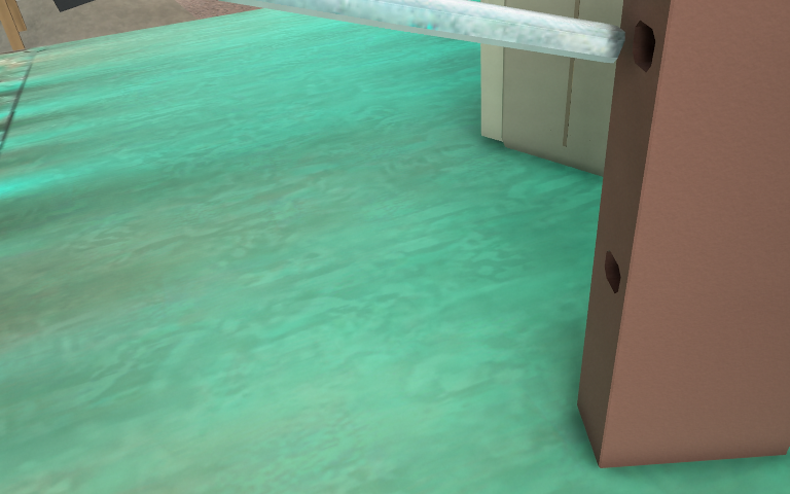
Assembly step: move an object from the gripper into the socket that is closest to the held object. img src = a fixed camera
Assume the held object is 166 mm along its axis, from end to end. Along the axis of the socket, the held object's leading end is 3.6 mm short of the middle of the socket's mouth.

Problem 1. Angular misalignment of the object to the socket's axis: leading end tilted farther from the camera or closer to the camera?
Farther
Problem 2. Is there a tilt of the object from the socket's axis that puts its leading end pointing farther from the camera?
Yes
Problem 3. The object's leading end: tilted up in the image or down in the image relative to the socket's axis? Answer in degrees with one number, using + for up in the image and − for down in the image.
-14
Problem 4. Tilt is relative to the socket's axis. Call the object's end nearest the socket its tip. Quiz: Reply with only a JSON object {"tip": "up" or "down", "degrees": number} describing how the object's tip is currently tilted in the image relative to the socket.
{"tip": "down", "degrees": 14}
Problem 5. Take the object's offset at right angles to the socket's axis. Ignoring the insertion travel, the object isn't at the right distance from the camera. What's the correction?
Bring it closer to the camera.
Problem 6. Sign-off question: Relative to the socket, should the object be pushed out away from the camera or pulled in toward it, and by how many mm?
In toward the camera, 6.5 mm
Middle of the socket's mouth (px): (643, 46)
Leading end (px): (615, 44)
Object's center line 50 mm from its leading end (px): (389, 5)
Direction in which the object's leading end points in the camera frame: [0.99, 0.12, 0.12]
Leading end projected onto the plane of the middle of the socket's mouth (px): (631, 43)
